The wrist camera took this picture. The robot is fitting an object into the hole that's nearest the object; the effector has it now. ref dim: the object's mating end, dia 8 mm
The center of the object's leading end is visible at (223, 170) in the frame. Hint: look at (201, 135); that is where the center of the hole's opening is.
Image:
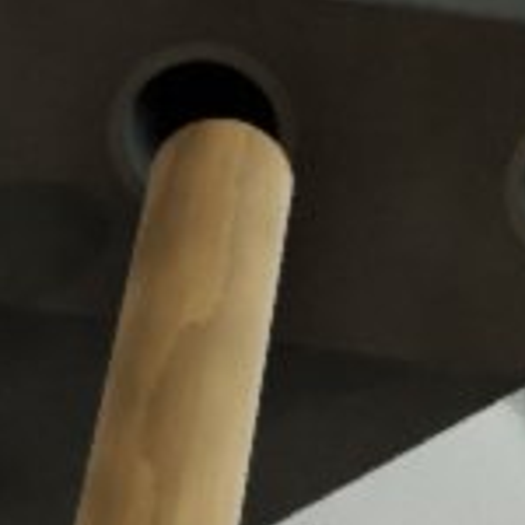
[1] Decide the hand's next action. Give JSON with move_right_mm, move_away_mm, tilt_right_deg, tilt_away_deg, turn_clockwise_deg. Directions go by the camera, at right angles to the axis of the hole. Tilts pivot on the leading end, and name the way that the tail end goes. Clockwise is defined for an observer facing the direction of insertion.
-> {"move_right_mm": -1.7, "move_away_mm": 0.2, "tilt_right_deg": -3, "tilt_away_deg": -9, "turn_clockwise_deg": 0}
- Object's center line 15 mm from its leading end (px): (195, 316)
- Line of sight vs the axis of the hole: 21°
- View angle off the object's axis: 31°
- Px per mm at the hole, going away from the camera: 16.6
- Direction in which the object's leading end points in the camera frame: [0.16, -0.69, 0.71]
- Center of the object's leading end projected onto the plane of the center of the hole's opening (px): (231, 140)
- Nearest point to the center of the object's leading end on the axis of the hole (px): (192, 165)
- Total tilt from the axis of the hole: 10°
